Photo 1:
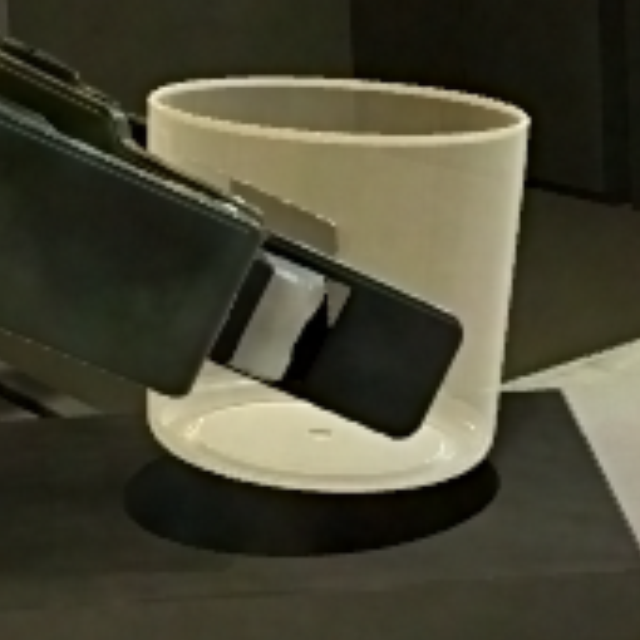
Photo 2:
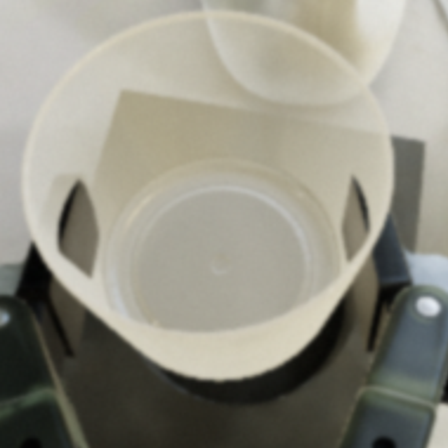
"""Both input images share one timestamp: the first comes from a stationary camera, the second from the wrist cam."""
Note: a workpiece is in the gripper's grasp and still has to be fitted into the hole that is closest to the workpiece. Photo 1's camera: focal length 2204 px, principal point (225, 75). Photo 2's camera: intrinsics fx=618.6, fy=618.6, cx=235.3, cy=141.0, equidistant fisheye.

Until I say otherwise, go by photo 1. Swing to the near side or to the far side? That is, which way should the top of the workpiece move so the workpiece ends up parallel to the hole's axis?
near side
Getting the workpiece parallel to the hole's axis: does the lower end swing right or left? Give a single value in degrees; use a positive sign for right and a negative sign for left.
+6.2
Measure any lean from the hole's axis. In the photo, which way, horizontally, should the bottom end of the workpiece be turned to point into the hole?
Right
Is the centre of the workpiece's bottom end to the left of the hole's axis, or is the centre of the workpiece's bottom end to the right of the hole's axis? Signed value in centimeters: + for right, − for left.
+0.20
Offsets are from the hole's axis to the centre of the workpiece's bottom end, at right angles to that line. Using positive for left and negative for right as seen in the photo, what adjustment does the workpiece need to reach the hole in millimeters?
+2.0 mm
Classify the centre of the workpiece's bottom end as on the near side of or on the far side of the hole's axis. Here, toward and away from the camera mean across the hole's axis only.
far side
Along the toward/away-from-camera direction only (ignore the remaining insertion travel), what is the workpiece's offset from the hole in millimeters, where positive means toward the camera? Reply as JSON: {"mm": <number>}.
{"mm": -4.8}
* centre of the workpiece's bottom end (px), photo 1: (319, 443)
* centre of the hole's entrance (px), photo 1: (309, 484)
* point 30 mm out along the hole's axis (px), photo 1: (300, 316)
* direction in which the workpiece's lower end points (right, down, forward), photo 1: [-0.05, 0.99, 0.13]
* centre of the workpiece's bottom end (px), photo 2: (221, 266)
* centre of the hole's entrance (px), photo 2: (238, 282)
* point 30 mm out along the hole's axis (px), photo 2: (236, 255)
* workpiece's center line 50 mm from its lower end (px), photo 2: (207, 177)
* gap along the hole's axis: 0.57 cm
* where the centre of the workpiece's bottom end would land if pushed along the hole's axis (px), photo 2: (222, 271)
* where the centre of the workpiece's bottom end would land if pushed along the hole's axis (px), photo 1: (320, 474)
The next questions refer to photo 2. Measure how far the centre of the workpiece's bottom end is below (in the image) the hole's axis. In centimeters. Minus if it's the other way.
-0.30
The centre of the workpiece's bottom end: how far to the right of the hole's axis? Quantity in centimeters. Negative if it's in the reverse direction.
-0.43
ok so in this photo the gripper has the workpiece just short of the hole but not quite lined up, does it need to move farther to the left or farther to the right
farther to the right
